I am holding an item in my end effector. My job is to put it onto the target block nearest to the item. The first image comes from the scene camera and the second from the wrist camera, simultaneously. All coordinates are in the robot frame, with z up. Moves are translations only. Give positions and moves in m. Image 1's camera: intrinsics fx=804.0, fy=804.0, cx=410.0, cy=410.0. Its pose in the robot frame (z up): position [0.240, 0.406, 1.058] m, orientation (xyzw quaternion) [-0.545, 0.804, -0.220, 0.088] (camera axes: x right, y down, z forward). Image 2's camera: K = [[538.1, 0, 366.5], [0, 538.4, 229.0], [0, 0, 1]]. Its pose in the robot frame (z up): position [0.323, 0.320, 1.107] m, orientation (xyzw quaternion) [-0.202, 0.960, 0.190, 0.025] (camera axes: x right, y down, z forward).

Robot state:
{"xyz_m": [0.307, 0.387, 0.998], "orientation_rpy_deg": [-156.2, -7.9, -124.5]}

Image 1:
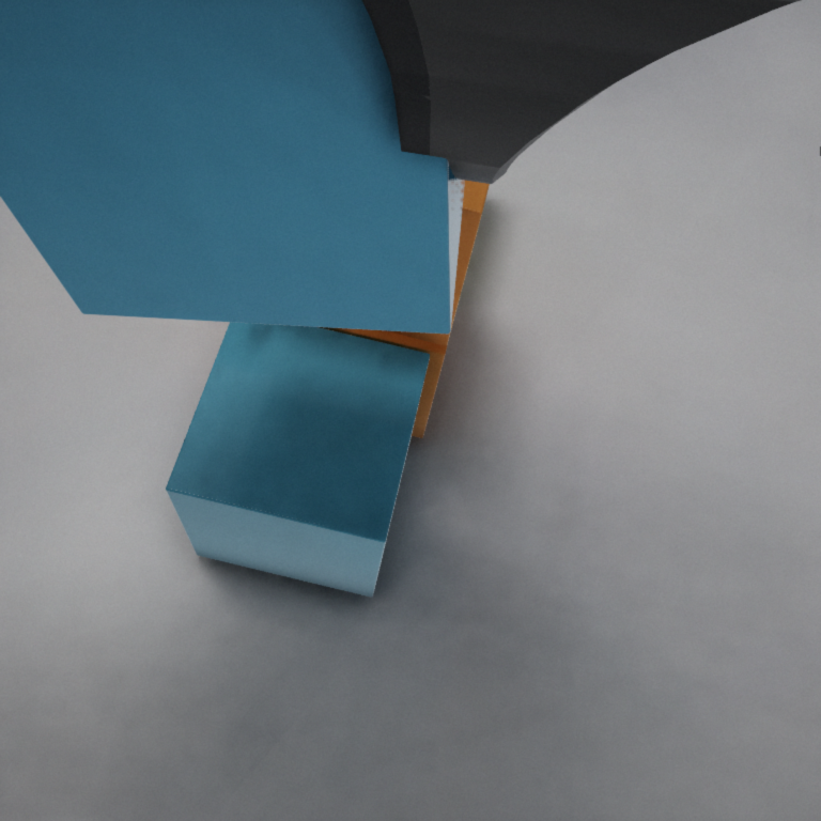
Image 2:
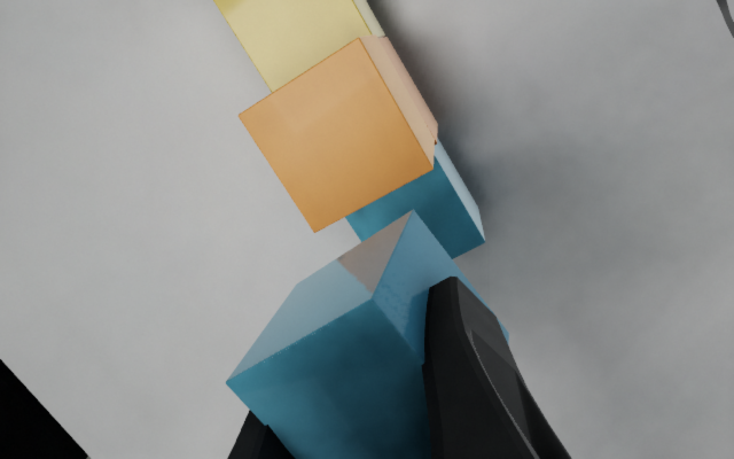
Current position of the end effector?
[0.307, 0.387, 0.998]

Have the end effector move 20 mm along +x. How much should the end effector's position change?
[0.020, 0.000, 0.000]

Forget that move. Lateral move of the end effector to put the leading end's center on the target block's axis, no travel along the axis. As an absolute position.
[0.307, 0.387, 0.998]
